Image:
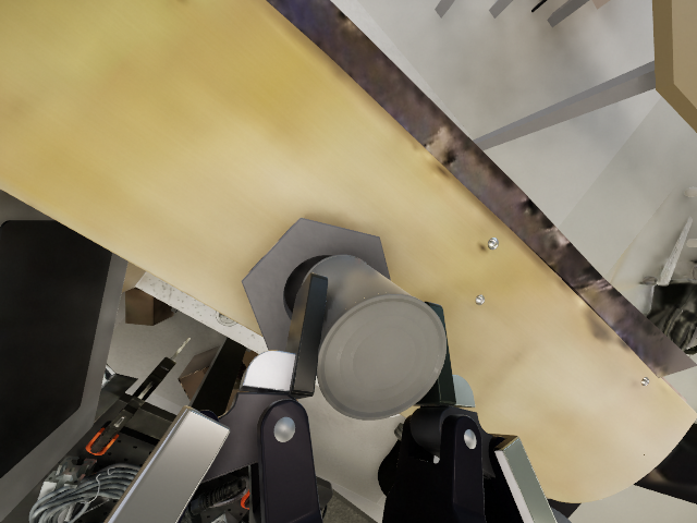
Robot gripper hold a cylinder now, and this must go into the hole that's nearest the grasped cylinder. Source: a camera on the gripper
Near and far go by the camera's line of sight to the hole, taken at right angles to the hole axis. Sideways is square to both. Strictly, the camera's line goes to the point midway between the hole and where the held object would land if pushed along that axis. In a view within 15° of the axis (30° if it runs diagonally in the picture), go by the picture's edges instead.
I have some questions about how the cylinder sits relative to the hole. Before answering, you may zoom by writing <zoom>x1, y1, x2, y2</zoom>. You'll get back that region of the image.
<zoom>210, 160, 420, 370</zoom>
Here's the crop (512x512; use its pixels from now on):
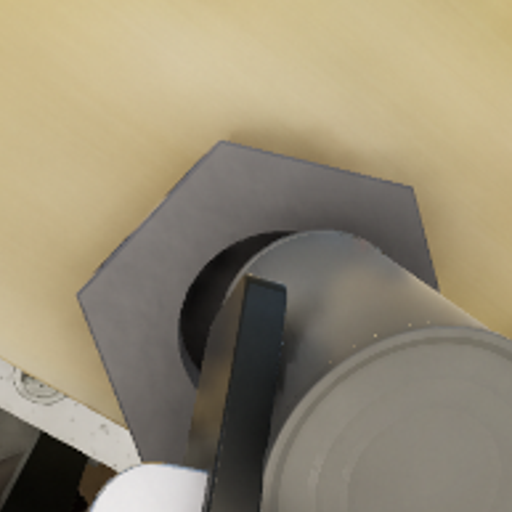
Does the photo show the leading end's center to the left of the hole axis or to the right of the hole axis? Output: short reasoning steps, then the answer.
Leading end at (317, 325), hole at (281, 331)
Gap along the axis ≈ 3.6 mm
Pushed straight in, it lands at (314, 321)
Its miss has a component of 33.4 px to the right
Scale that way ≈ 4.51 px/mm
Offset = 33.4 / 4.51 = 7.4 mm
So: right
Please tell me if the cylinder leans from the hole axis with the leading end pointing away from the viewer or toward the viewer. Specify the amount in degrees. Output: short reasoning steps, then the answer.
Leading end at (317, 325)
50 mm back along its center line: (396, 441)
If it were straight, that would be at (384, 423)
The difference has a component of 21.9 px away from the viewer
At about 6.31 px/mm, that's 21.9 / 6.31 = 3.5 mm
Its rear end leans asin(3.5 / 50) = 4° that way, so its leading end points toward the viewer
So: toward, 4 deg
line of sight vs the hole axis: 18 deg
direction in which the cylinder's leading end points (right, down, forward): [-0.25, -0.21, 0.94]
